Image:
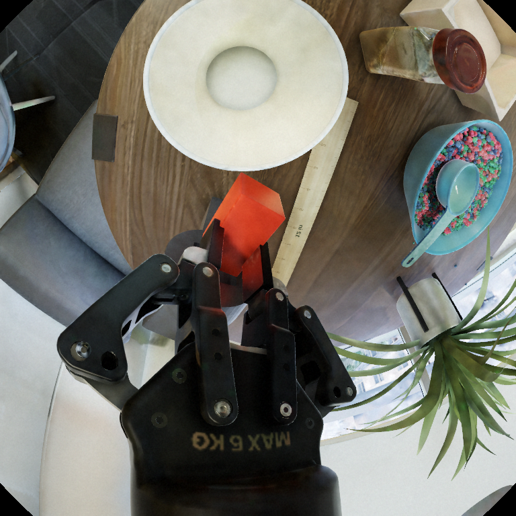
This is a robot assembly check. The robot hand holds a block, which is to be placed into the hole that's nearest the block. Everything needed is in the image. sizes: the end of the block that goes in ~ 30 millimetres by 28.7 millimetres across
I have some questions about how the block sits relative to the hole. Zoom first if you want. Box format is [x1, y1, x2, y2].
[130, 150, 320, 340]
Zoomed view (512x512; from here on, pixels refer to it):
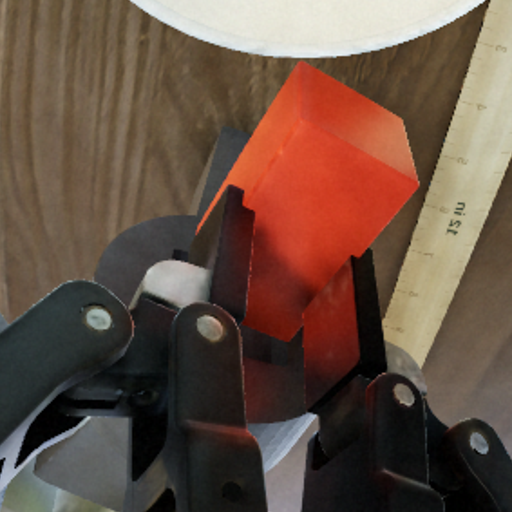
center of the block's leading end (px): (240, 284)
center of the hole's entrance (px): (227, 305)
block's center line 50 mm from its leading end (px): (348, 144)
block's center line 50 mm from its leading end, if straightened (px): (322, 129)

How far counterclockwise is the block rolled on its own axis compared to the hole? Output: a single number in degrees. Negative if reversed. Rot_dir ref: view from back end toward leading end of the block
-2

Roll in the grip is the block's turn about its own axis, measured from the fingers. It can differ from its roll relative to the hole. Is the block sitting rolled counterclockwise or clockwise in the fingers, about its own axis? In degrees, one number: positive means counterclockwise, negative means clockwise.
-1

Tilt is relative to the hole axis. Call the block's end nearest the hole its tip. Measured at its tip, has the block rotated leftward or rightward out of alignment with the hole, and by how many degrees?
Leftward, 8°
